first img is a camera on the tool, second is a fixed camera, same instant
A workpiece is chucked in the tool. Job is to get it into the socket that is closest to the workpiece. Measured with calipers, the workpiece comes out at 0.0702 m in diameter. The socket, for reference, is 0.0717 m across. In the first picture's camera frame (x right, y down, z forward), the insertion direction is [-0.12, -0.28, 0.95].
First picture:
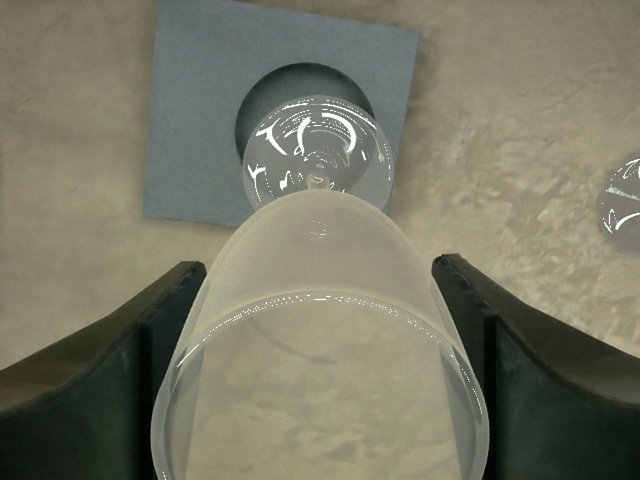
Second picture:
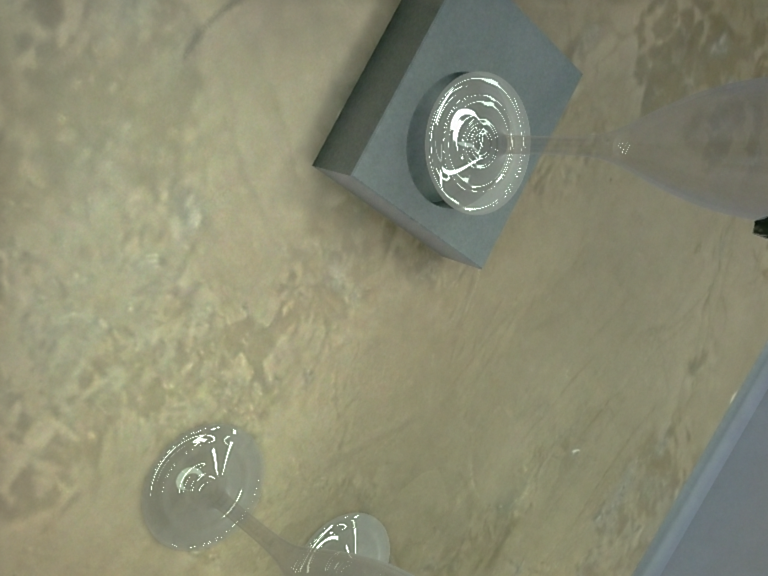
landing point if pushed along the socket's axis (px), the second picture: [441, 137]
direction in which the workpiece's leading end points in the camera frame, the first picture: [0.00, -0.31, 0.95]
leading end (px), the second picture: [476, 144]
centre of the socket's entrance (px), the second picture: [460, 141]
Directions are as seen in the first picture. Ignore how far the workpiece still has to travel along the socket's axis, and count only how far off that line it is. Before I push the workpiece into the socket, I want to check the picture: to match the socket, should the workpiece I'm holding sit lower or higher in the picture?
higher
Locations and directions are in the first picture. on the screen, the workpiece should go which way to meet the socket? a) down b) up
b
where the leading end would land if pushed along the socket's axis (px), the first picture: [311, 161]
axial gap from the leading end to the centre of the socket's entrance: 26.9 mm
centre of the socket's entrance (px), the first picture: [306, 136]
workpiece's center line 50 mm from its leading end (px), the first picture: [317, 197]
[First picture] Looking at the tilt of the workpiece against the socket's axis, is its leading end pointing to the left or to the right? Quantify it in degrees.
right, 7.1 degrees
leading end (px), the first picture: [318, 171]
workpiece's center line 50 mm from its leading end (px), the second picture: [553, 145]
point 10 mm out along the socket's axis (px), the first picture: [308, 139]
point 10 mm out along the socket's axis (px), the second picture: [472, 143]
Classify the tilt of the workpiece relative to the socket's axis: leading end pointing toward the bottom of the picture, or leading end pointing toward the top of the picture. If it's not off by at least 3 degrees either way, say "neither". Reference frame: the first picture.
neither
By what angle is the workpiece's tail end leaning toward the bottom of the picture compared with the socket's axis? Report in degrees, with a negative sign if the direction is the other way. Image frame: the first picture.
1.4
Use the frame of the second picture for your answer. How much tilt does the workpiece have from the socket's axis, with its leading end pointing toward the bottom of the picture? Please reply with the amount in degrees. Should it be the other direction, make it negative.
7.2
